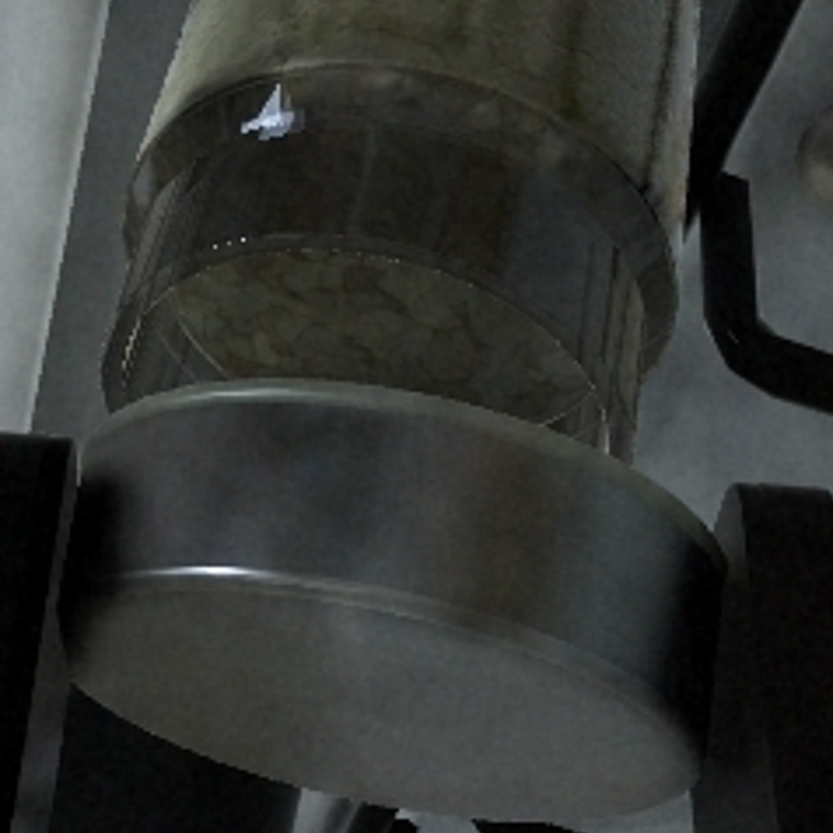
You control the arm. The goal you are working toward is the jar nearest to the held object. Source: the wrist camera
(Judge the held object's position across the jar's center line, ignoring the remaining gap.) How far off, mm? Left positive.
-4.1 mm

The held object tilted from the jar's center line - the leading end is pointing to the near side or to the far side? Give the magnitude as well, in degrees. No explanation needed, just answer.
Near side, 14.1°

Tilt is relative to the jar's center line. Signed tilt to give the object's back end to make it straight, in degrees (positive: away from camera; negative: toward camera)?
-14.1°

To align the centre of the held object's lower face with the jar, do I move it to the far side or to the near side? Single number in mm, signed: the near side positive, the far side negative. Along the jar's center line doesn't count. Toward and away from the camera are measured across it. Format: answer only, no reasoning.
2.8

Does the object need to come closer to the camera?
Yes.
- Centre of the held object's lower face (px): x=398, y=525
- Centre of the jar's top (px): x=359, y=426
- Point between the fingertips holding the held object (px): x=387, y=497
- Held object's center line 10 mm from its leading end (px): x=373, y=663
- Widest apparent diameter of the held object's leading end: 658 px
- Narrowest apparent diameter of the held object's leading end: 247 px
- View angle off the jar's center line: 51.8°
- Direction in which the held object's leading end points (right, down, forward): [0.21, -0.82, 0.53]
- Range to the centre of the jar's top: 14.7 cm
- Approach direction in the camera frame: [0.22, -0.66, 0.72]
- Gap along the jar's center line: 5.6 mm
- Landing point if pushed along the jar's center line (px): x=410, y=462
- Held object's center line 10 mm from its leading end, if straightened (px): x=374, y=647
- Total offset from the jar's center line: 5.0 mm
